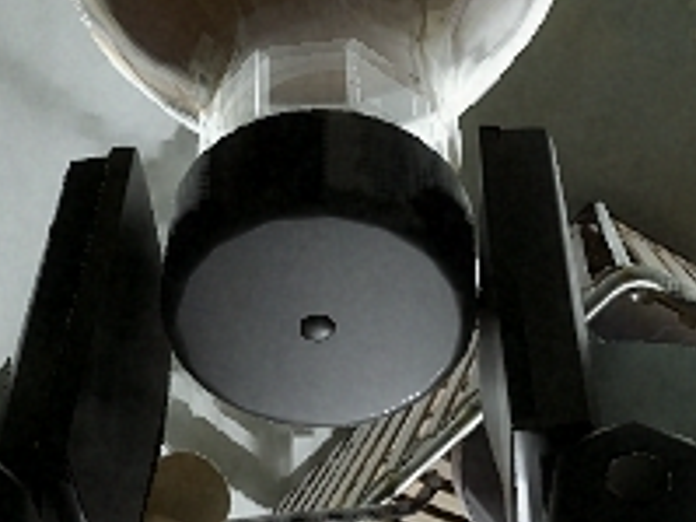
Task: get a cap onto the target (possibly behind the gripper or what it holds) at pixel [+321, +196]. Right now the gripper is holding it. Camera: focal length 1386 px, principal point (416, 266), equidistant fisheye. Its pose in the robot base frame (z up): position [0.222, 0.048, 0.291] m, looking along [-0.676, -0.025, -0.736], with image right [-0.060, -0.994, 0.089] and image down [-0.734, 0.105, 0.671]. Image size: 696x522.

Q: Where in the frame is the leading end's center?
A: (321, 233)
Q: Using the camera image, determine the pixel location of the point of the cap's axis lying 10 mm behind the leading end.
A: (316, 303)
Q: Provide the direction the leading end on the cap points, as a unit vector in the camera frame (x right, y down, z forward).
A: [-0.01, -0.66, 0.75]
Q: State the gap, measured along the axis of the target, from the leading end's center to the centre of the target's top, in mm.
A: 3 mm
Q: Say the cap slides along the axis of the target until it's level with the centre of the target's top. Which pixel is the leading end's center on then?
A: (320, 213)
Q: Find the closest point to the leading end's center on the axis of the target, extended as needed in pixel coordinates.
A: (322, 217)
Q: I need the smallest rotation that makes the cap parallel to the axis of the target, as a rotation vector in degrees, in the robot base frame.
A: [5, -1, 0]
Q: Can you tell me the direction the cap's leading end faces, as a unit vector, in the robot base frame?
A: [-0.03, -0.08, -1.00]
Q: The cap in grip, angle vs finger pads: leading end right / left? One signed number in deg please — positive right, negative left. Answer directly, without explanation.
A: 1
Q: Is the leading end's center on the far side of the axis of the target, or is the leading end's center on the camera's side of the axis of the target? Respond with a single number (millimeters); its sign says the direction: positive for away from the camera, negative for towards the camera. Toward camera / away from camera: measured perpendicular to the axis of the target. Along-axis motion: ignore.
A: 2
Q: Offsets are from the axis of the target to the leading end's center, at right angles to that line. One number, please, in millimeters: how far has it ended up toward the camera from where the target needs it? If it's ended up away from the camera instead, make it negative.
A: -2 mm
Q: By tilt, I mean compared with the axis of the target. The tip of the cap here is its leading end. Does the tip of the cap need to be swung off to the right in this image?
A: No.
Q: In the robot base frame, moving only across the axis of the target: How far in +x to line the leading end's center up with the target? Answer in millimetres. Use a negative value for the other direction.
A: 2
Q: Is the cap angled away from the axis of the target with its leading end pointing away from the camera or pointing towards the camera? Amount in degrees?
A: away, 1°
